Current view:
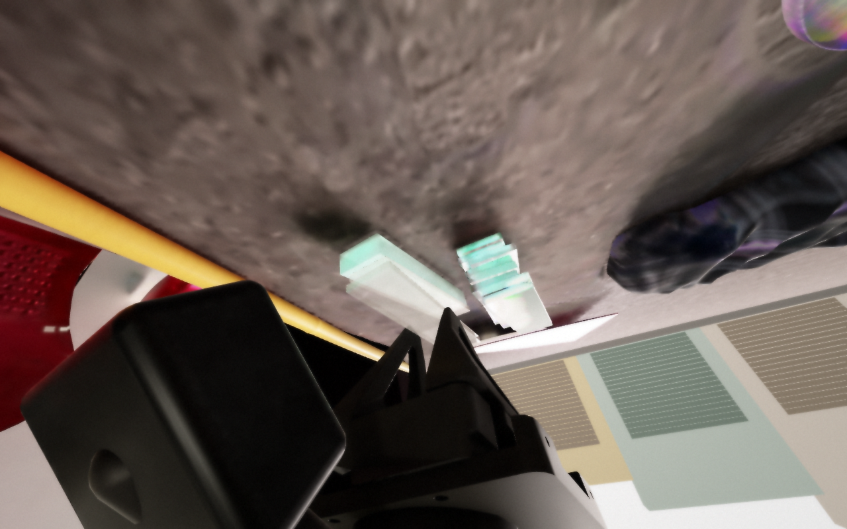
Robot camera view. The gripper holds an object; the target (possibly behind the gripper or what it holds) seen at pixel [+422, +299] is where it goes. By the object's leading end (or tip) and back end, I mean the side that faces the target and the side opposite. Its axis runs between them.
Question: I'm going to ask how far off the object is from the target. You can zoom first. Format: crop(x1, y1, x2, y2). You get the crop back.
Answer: crop(280, 190, 530, 440)
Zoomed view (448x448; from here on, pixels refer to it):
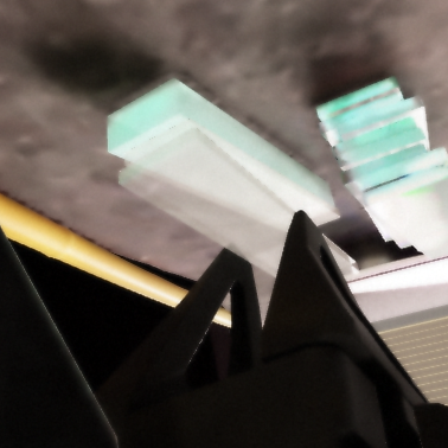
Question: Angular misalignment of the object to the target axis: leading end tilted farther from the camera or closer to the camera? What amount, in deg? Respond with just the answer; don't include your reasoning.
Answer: Farther, 12 degrees
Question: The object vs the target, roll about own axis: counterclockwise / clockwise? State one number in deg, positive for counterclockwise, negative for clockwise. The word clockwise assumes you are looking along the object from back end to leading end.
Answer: -1
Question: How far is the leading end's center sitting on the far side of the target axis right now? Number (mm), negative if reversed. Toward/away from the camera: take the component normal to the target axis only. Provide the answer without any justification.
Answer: -8.8
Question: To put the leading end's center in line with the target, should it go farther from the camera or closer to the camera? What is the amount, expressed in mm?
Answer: Farther, 8.8 mm
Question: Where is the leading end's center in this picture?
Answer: [261, 225]
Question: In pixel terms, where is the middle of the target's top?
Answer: [256, 197]
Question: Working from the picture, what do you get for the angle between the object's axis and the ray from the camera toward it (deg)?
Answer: 59 degrees
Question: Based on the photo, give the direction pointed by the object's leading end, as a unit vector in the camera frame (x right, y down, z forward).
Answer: [-0.15, -0.72, 0.68]
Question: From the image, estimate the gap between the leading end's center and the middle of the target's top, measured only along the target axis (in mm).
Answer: 15.5 mm
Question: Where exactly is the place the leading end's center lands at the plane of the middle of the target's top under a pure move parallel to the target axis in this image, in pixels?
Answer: [254, 188]
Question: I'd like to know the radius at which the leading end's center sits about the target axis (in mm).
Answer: 8.8 mm
